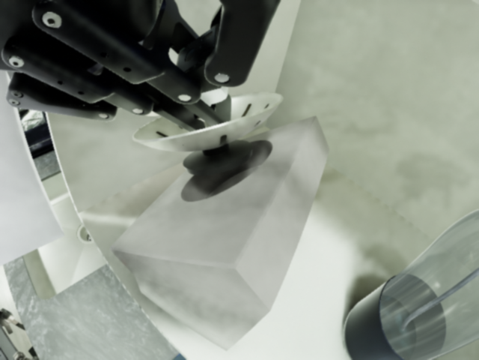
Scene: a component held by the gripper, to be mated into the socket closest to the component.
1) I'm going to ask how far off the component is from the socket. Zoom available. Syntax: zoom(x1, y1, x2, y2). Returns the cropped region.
zoom(140, 60, 330, 250)
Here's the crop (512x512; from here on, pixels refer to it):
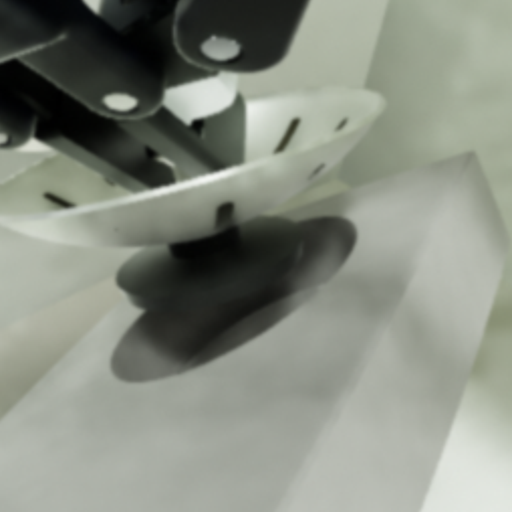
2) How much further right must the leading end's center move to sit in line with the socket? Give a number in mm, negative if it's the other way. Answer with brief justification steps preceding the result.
Leading end at (212, 267), socket at (228, 291)
Gap along the axis ≈ 6.9 mm
Pushed straight in, it lands at (227, 293)
Its miss has a component of 1.8 px left
Scale that way ≈ 4.5 px/mm
Offset = 1.8 / 4.5 = 0.4 mm
=> 0.4
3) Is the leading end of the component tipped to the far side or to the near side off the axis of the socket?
Far side
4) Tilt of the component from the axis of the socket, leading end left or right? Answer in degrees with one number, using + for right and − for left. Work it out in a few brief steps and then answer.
Leading end at (212, 267)
20 mm back along its center line: (188, 180)
If it were straight, that would be at (165, 189)
The difference has a component of 24.4 px right
At about 4.78 px/mm, that's 24.4 / 4.78 = 5.1 mm
Its back end leans asin(5.1 / 20) = 15° that way, so its leading end points left
=> -15
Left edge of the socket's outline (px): (109, 364)
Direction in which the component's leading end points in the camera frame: [0.21, 0.87, 0.45]
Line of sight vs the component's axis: 69 degrees
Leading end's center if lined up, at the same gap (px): (213, 265)
